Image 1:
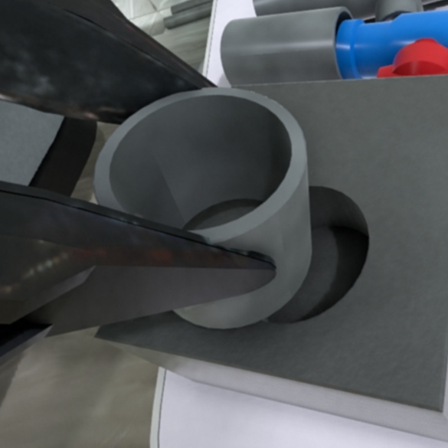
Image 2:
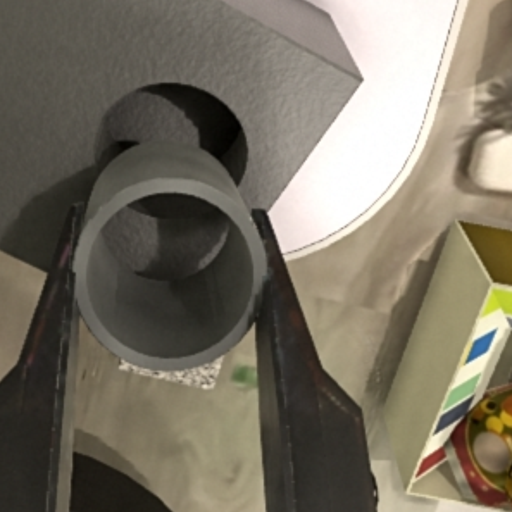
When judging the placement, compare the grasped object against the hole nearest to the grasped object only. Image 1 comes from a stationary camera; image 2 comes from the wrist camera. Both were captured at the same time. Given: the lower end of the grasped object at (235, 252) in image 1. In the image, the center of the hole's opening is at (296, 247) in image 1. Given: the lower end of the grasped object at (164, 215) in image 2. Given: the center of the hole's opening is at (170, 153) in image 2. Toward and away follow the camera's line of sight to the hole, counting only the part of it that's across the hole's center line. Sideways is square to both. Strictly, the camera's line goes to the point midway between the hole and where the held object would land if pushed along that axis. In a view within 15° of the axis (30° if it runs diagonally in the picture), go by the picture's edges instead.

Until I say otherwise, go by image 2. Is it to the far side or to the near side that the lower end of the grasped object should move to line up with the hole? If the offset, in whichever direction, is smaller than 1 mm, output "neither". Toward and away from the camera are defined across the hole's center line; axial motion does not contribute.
near side

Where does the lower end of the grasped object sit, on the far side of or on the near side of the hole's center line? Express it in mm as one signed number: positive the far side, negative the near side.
11.9

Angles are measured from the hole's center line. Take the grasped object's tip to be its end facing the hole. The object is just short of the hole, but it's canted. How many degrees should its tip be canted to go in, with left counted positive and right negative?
-3°

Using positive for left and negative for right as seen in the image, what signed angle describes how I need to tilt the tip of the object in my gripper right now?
-3°

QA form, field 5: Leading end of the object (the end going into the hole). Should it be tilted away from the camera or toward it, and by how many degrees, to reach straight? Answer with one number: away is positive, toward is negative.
-18°
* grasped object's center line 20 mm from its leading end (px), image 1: (218, 200)
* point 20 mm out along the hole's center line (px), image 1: (258, 199)
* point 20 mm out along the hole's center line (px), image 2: (165, 206)
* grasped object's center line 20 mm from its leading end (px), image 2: (167, 248)
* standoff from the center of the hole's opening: 5.8 mm
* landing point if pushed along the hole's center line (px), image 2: (166, 200)
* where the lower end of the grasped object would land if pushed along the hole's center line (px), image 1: (247, 263)

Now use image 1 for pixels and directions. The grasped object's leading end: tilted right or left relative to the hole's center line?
left

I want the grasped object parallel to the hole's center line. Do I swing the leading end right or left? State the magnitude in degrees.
right, 14°
